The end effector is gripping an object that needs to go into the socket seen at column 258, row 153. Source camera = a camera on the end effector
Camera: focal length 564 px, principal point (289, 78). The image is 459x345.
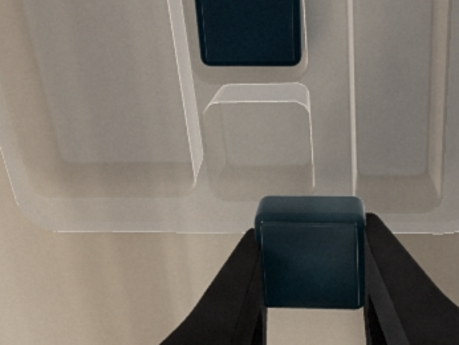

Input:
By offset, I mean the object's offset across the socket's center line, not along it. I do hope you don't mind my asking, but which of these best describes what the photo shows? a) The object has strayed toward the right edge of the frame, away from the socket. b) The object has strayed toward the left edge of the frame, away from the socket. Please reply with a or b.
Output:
a
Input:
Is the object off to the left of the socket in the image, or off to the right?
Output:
It's off to the right.
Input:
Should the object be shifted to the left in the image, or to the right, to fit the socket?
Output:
It should be shifted to the left.
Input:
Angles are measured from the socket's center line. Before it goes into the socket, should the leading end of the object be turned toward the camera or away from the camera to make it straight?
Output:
toward
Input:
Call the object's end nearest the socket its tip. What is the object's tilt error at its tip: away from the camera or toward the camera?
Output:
The tip is off by 6° away from the camera.
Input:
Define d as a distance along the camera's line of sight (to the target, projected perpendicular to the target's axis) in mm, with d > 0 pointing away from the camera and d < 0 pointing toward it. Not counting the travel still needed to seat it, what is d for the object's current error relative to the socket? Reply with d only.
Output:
11.8
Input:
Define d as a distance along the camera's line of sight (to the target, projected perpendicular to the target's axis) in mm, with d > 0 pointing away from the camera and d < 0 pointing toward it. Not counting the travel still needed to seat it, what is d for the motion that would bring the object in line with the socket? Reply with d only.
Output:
-11.8
